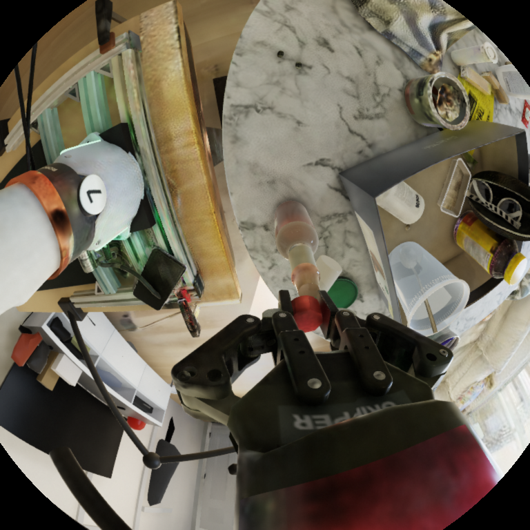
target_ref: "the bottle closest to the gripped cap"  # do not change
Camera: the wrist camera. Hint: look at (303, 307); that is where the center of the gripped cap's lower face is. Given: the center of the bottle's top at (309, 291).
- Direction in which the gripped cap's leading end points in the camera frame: [0.01, -0.55, 0.84]
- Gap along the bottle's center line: 20.5 mm
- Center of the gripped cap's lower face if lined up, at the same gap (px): (312, 309)
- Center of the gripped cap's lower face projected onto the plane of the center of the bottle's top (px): (300, 290)
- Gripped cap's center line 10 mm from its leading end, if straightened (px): (305, 317)

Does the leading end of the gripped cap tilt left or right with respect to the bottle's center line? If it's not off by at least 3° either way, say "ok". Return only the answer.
ok

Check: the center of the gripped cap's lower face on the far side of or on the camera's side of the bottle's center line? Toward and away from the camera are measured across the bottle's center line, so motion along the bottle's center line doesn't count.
Camera's side

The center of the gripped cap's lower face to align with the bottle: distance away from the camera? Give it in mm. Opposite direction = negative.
3.4
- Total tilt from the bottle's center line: 1°
